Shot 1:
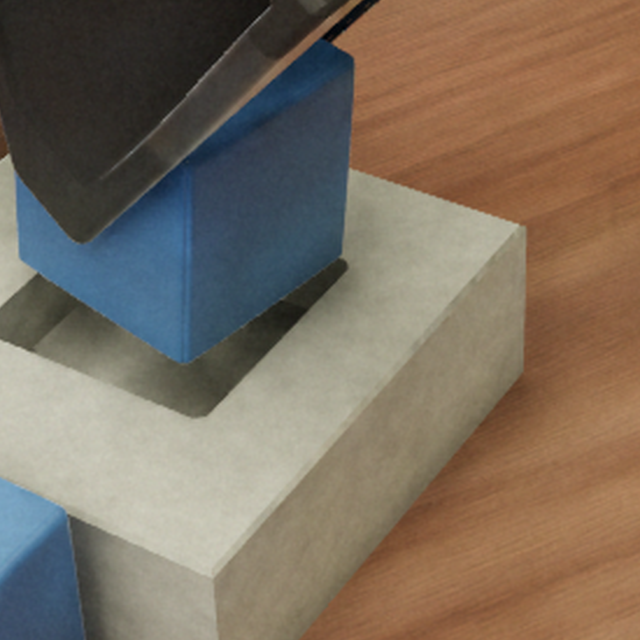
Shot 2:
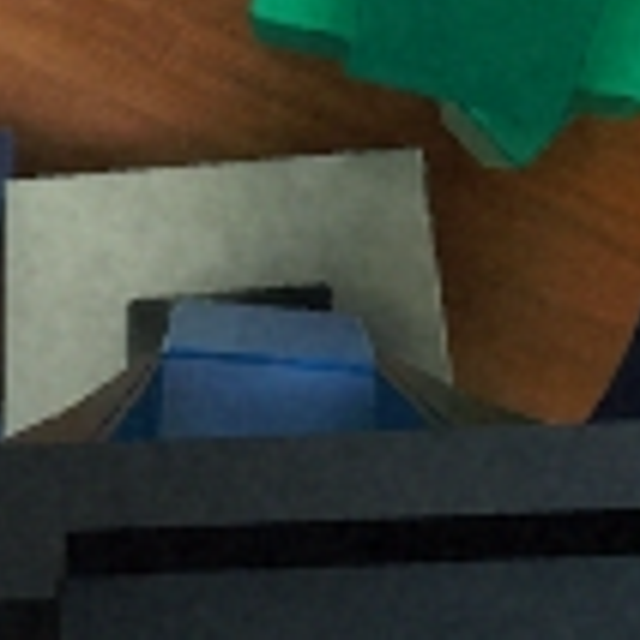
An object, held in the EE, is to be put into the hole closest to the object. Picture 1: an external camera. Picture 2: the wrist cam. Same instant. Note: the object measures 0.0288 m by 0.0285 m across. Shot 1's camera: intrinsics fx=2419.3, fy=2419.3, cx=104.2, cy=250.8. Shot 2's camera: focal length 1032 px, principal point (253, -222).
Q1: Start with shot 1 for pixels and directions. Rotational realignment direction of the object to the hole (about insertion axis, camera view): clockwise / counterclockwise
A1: counterclockwise
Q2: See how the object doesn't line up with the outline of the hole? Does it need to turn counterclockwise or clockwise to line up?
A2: counterclockwise
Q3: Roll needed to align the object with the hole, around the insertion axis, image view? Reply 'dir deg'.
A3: ccw 9
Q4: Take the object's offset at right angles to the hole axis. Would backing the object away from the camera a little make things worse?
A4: Yes
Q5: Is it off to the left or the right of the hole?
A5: right
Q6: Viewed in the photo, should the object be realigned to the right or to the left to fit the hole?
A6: Left
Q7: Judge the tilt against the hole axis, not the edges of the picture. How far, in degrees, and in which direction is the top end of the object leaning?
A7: 5° to the right
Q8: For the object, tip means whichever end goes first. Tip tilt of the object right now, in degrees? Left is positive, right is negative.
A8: +5°
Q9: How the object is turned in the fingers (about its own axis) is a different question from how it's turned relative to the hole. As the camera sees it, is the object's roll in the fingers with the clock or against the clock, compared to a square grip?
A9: with the clock
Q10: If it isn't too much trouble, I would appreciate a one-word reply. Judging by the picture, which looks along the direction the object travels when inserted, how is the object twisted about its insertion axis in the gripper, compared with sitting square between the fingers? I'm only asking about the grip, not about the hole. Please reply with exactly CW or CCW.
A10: CW
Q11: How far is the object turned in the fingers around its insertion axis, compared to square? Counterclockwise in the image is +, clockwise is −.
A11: -6°
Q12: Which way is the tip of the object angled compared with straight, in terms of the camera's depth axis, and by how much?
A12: Away from the camera, 2°
